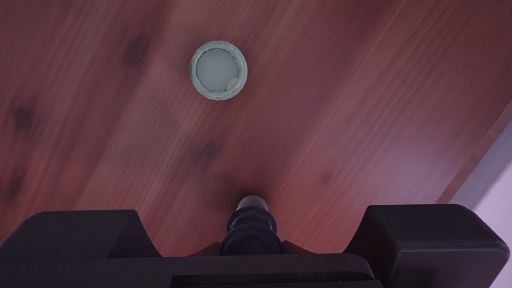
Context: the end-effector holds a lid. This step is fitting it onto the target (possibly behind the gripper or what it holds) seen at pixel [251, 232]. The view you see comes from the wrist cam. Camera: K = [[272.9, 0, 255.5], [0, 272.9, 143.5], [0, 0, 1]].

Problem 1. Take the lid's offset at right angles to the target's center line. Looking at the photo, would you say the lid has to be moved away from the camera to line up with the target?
Yes
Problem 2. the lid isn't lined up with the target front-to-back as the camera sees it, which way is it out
forward, toward the camera
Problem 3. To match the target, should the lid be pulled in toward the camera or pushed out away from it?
Pushed out
